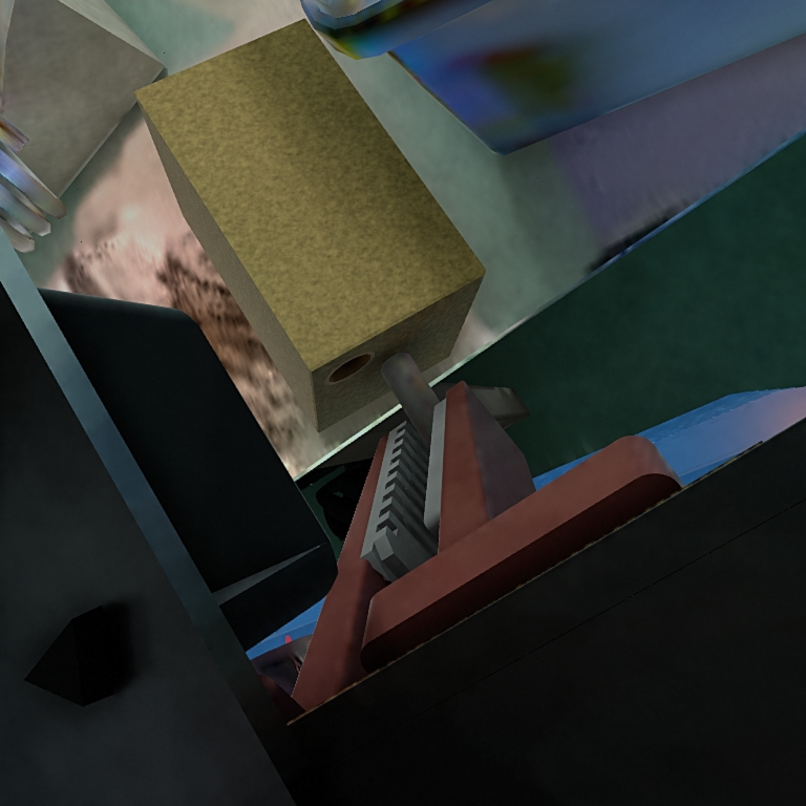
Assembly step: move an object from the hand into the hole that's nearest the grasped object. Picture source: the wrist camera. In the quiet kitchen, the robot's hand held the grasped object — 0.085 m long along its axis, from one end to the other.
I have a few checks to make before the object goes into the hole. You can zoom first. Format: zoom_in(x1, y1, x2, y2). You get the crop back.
zoom_in(290, 250, 500, 460)
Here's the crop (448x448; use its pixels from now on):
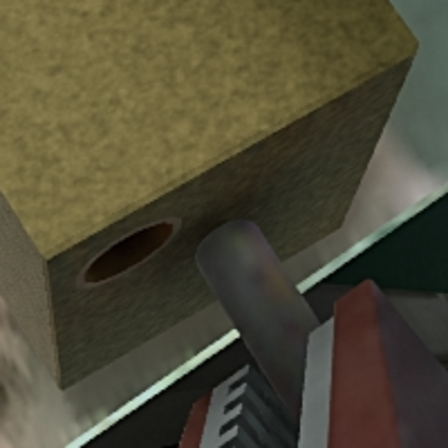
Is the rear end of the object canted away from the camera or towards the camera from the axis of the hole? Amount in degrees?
0°
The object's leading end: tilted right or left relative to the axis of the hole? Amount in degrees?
Left, 1°
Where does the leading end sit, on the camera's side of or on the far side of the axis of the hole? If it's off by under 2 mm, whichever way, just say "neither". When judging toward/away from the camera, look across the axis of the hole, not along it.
Far side
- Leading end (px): [216, 231]
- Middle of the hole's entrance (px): [128, 252]
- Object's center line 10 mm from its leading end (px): [278, 322]
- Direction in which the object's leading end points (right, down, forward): [-0.55, -0.81, 0.19]
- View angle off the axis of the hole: 74°
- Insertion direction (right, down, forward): [-0.54, -0.82, 0.19]
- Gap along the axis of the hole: 0.7 mm
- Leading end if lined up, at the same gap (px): [133, 259]
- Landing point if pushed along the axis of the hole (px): [212, 224]
